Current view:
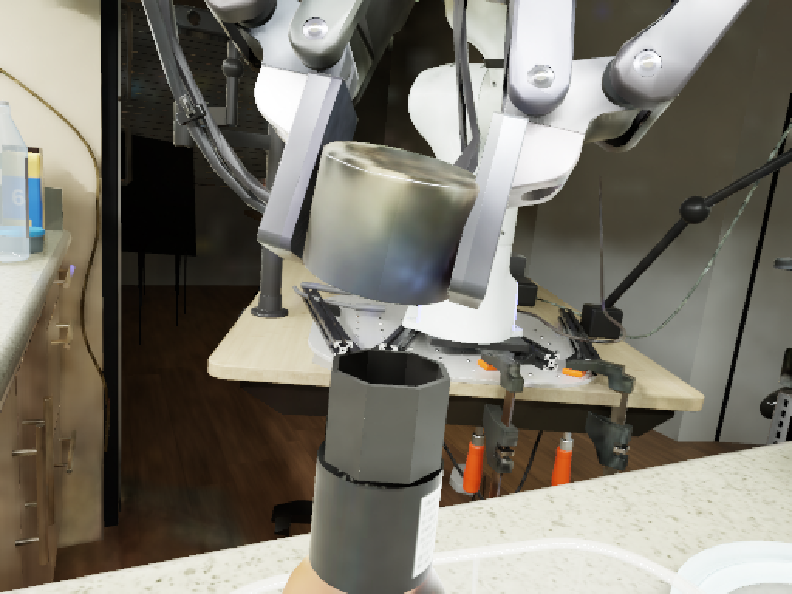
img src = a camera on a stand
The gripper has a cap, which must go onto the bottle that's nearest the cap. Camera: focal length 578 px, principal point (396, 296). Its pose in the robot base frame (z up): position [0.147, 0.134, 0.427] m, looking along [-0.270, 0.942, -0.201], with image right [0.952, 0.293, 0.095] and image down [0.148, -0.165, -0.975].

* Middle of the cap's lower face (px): (379, 273)
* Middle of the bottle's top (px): (390, 366)
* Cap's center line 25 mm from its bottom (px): (403, 159)
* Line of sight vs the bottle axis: 72°
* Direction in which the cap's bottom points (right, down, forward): [-0.21, 0.90, 0.38]
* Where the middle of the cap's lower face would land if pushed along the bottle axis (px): (370, 366)

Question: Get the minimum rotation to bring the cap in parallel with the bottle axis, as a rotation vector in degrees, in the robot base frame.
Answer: [-9, -10, 0]

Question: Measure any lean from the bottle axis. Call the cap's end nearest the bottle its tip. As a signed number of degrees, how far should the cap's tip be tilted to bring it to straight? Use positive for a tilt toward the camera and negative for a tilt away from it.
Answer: +11°

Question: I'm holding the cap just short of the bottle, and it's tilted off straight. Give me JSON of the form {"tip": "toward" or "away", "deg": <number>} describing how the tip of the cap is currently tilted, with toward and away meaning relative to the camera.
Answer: {"tip": "away", "deg": 11}

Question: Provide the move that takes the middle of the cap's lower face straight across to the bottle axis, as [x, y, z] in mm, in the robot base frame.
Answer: [3.8, 2.4, 0.0]

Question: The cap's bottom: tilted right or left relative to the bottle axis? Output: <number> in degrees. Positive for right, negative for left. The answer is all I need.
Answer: -7

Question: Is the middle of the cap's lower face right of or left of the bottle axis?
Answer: Left

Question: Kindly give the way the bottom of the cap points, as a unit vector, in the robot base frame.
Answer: [-0.17, 0.15, -0.97]

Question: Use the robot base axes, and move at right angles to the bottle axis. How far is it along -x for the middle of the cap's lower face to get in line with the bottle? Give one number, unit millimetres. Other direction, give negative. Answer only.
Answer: -4
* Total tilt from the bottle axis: 13°
